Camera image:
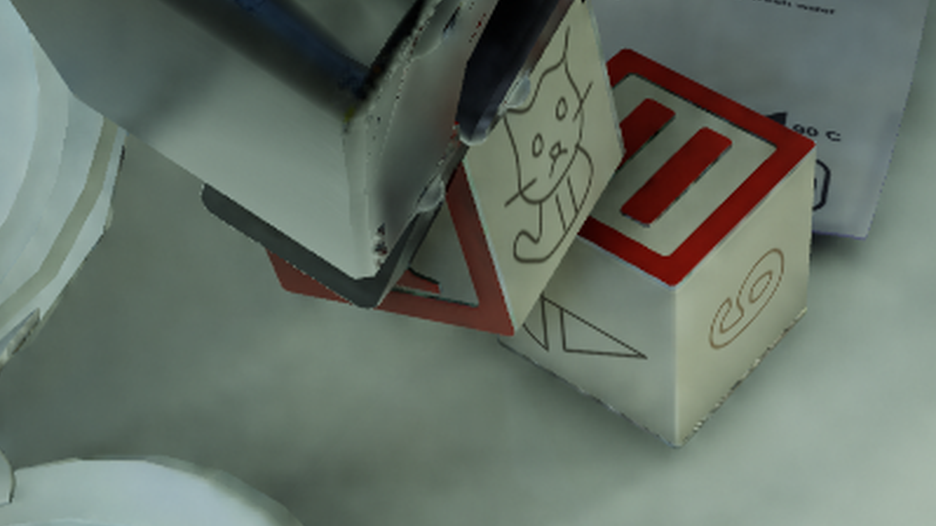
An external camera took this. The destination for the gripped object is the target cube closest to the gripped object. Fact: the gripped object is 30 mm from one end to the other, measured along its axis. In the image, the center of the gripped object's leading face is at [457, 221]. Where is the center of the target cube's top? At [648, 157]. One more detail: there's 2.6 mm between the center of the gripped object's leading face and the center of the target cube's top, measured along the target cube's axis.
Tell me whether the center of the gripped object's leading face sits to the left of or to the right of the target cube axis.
Left

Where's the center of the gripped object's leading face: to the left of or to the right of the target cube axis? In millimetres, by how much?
Left, 23 mm

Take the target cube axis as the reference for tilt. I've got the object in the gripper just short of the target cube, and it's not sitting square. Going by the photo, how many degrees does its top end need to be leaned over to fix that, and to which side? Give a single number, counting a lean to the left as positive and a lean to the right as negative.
-8°

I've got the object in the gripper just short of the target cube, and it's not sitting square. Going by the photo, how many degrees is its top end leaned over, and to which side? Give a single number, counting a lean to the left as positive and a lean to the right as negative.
8°

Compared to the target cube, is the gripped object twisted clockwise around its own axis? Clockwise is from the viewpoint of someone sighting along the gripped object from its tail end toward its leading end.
No

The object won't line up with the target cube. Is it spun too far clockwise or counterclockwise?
It's spun 15° too far counterclockwise.

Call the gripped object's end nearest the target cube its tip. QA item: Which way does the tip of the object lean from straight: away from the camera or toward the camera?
The tip leans 5° toward the camera.

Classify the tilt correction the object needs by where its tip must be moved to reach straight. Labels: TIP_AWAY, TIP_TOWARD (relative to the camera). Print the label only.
TIP_AWAY

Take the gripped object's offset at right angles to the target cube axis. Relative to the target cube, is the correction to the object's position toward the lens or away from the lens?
Away from the lens

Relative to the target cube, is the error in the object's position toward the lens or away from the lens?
Toward the lens

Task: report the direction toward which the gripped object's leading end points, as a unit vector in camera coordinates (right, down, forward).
[0.13, 0.70, 0.70]

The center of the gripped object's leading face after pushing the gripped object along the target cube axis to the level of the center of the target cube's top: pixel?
[459, 237]
